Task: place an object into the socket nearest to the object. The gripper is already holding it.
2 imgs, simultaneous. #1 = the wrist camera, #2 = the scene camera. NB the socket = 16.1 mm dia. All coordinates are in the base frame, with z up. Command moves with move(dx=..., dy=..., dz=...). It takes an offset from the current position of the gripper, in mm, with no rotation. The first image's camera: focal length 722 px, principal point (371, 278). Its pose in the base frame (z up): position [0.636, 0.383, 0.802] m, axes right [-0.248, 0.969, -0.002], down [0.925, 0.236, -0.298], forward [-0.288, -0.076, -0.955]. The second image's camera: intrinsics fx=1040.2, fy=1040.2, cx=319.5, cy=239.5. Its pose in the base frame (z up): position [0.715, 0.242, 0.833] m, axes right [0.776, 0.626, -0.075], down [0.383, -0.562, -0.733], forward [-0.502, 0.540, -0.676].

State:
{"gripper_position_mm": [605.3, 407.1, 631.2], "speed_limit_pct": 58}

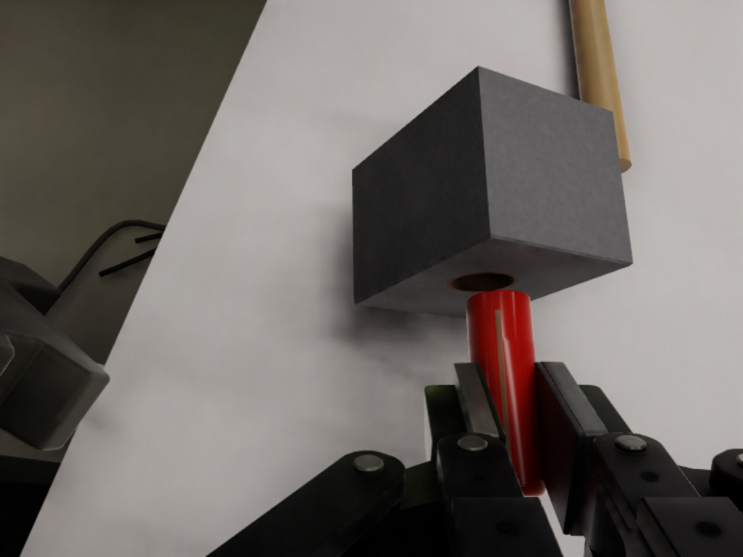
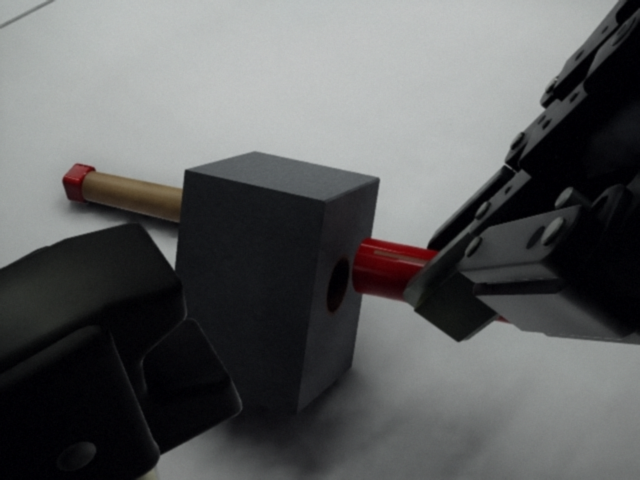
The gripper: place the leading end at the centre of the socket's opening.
move(dx=-6.1, dy=-3.9, dz=-8.0)

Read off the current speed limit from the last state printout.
58%

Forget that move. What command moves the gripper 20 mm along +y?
move(dx=0.0, dy=20.0, dz=0.0)
